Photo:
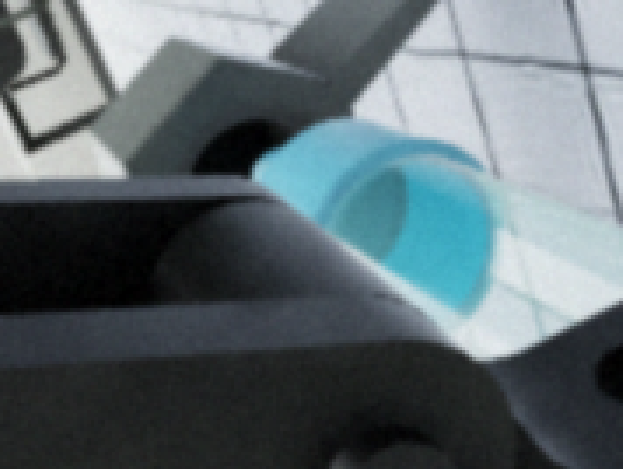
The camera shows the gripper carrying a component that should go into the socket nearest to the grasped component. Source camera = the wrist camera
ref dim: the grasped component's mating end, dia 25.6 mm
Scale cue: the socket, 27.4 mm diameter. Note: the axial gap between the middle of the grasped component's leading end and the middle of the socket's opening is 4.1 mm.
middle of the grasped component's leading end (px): (278, 176)
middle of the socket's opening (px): (256, 189)
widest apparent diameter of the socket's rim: 142 px
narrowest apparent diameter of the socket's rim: 127 px
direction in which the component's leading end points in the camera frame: [-0.33, -0.27, 0.90]
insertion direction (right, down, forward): [-0.31, -0.28, 0.91]
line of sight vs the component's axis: 27°
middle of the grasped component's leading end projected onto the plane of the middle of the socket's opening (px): (270, 171)

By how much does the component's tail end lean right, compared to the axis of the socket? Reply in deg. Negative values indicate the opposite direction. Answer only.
1

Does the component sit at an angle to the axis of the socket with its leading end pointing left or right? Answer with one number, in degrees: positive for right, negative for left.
-1

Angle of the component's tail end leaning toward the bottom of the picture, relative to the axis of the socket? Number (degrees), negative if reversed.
-1

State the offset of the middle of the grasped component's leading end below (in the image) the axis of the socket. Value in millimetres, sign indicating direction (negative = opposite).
-3
